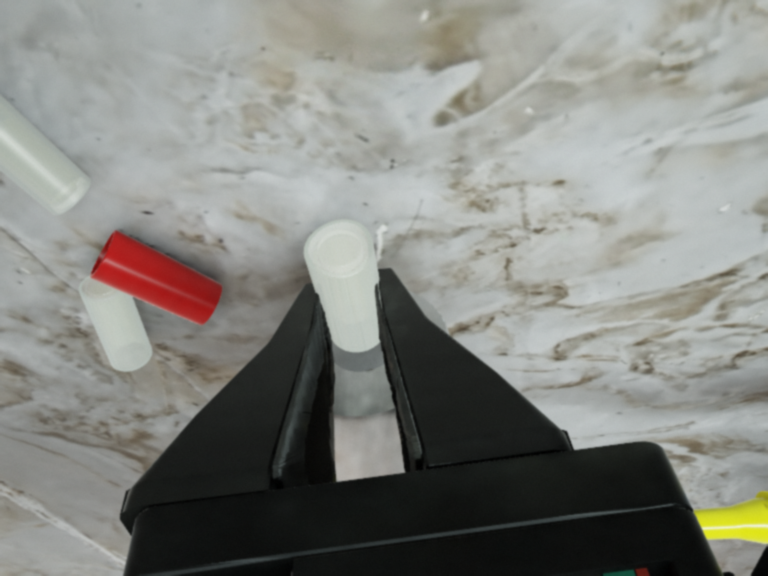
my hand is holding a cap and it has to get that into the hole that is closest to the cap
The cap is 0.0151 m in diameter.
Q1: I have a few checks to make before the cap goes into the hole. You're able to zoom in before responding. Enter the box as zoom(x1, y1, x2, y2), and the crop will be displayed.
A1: zoom(260, 110, 560, 410)
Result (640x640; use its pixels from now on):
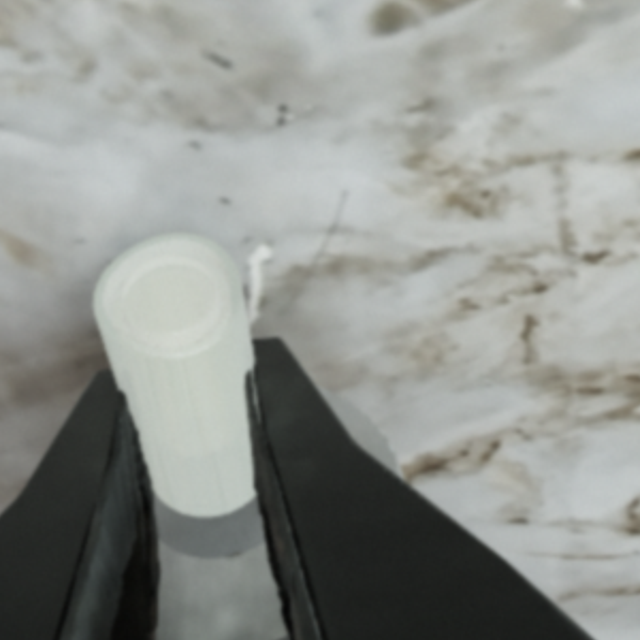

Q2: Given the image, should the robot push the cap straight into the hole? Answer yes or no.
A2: No. Swing the cap's tail end 15.7° away from the camera, pivoting on its leading end. Then guide it straight in.
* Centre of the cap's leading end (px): (208, 460)
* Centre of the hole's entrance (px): (219, 500)
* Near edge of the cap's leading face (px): (221, 515)
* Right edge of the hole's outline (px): (291, 483)
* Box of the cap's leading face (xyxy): [146, 405, 270, 517]
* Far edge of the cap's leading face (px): (195, 407)
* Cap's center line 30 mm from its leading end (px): (176, 327)

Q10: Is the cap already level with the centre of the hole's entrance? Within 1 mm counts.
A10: No
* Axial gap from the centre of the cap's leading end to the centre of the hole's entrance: 7.6 mm
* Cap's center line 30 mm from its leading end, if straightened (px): (163, 270)
